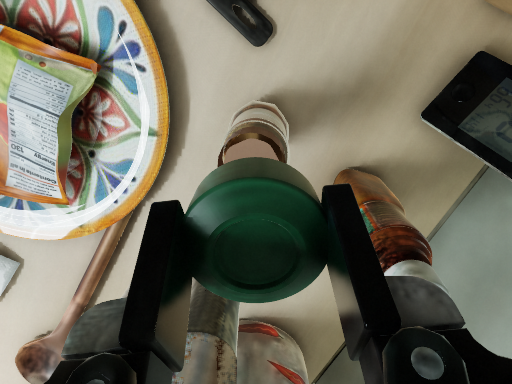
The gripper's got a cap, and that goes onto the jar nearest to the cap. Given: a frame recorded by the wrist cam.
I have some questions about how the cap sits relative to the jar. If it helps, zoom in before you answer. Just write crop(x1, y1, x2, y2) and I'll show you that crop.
crop(130, 50, 410, 330)
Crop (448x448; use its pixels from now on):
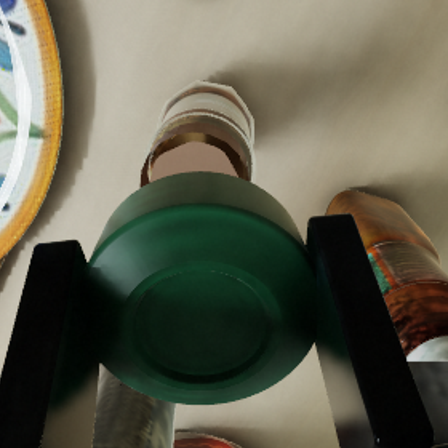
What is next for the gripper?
Swing the cap's rear end 4 degrees left and 4 degrees toward the camera, pivoting on its leading end. Shift the cap 4.9 mm left and 5.7 mm away from the camera. Then guide it straight on.
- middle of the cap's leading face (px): [200, 267]
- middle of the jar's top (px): [193, 187]
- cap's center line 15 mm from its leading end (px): [200, 314]
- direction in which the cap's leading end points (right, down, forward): [0.00, -0.46, 0.89]
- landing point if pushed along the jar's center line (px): [211, 172]
